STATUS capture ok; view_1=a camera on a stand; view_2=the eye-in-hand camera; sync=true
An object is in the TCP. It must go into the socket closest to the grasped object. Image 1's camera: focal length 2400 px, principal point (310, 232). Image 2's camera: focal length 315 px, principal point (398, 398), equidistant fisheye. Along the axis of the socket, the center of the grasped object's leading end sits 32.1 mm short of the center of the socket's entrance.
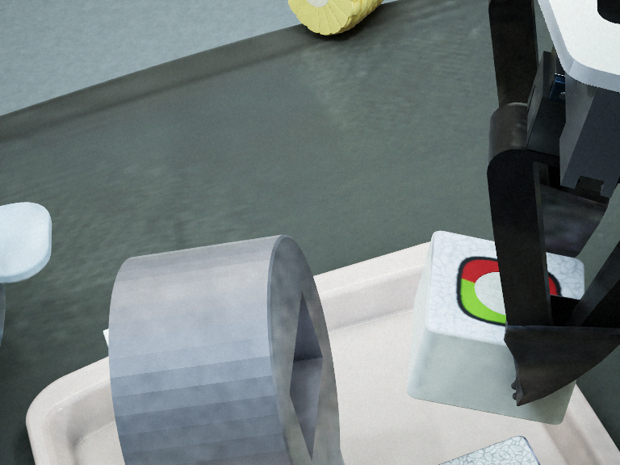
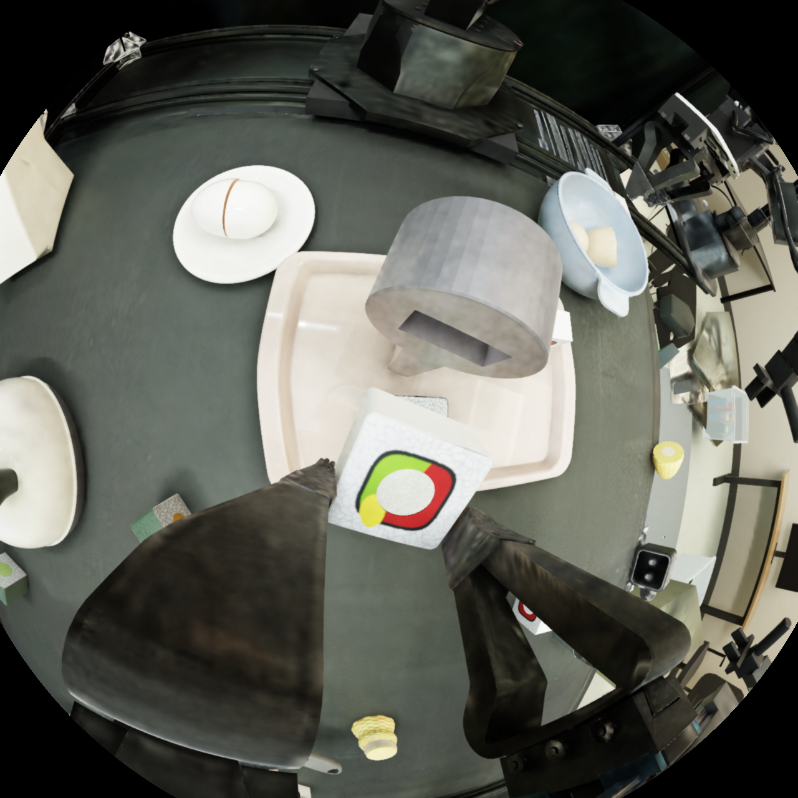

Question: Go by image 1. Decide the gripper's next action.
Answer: Swing the object's rear end 19.0 degrees up in the image and 15.5 degrees toward the camera, pivoting on its leading end. Shift the object 11 mm down in the image and 16 mm away from the camera. Then slide it straight in.

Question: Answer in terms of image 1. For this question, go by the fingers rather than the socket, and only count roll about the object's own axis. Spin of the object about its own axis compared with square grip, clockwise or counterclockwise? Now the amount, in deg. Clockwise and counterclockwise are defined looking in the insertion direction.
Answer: Counterclockwise, 0.9 degrees
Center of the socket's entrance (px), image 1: (306, 375)
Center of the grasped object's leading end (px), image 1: (419, 311)
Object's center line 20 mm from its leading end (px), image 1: (502, 328)
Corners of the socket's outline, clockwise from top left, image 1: (301, 290), (323, 357), (311, 462), (289, 393)
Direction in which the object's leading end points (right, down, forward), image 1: [-0.98, -0.19, -0.05]
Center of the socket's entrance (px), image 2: (453, 341)
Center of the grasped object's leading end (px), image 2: (430, 420)
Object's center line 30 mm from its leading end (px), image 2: (388, 500)
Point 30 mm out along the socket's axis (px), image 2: (427, 419)
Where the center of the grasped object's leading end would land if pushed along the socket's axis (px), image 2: (463, 320)
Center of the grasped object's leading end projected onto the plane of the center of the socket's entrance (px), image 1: (285, 330)

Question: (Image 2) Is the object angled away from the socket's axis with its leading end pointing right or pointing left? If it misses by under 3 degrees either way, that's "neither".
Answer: Right
